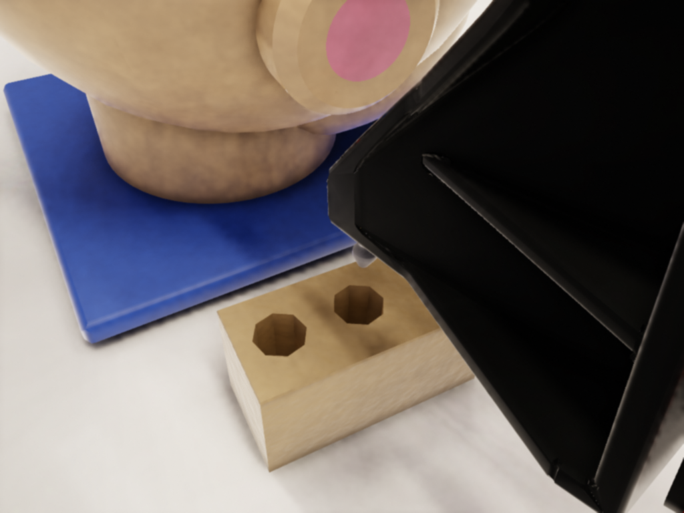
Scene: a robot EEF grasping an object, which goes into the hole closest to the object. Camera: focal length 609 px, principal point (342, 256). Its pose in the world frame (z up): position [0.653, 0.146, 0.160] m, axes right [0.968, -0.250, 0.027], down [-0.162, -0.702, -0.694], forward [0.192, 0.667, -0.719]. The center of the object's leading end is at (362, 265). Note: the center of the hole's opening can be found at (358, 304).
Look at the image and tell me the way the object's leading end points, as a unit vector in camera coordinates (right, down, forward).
[-0.11, 0.74, 0.66]

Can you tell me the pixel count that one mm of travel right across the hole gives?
3.8

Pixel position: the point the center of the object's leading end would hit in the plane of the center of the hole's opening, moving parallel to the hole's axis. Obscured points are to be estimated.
(358, 315)

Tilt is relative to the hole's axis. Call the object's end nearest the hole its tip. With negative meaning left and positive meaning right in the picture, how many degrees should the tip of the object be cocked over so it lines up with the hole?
5°

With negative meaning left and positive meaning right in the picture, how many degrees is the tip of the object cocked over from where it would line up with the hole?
-5°

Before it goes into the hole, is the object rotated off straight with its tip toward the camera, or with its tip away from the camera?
It's rotated with its tip toward the camera.

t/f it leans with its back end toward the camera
false

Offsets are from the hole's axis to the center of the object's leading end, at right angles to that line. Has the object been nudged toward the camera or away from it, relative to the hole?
Toward it

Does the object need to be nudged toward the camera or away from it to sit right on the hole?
Away from it

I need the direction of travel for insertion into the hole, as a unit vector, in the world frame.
[0.00, 0.00, -1.00]

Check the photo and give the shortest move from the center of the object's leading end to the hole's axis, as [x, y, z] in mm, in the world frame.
[0.9, 3.6, 0.0]

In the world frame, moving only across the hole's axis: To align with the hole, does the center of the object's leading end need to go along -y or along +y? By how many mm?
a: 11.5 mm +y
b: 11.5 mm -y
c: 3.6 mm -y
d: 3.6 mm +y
d

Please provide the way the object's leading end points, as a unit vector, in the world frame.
[-0.11, -0.05, -0.99]

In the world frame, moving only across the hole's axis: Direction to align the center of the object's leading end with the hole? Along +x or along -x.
+x
